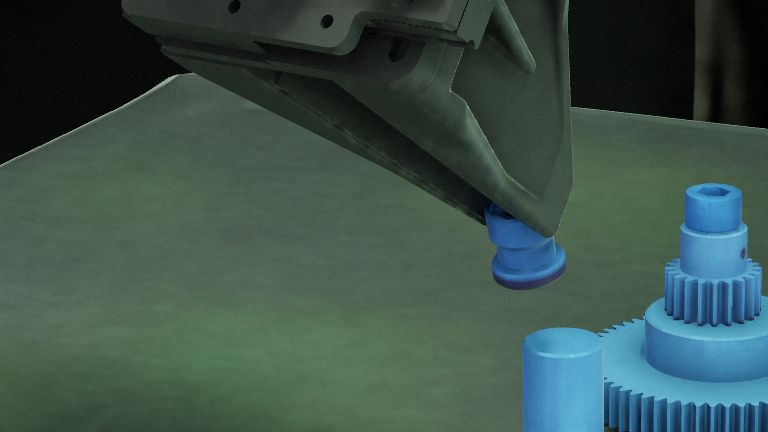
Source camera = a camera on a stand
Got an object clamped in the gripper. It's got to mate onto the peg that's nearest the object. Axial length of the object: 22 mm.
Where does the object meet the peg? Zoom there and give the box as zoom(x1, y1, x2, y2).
zoom(450, 200, 680, 430)
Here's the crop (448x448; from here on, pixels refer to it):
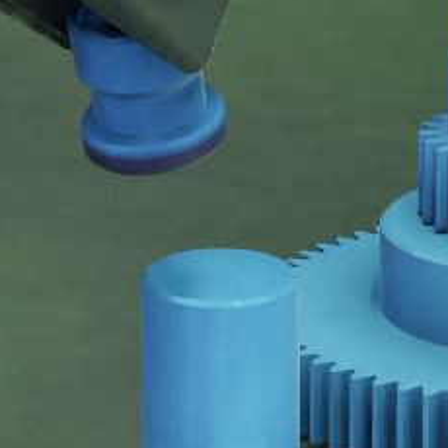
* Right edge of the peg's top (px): (300, 274)
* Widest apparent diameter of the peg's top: 159 px
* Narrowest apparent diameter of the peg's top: 56 px
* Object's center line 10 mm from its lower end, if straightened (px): (156, 44)
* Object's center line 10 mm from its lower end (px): (140, 52)
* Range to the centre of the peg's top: 56.2 cm
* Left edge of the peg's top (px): (140, 274)
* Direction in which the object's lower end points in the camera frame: [0.18, 0.87, 0.46]
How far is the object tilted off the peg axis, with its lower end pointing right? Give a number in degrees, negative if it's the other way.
8.4
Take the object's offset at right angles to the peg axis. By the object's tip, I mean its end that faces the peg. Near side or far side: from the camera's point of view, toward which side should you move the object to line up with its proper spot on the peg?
Far side
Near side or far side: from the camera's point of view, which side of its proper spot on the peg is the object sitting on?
Near side
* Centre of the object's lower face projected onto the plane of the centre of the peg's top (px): (157, 295)
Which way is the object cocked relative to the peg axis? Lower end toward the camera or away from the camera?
Away
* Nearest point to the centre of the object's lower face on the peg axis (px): (220, 120)
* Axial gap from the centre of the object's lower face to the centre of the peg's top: 16.4 mm
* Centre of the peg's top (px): (220, 274)
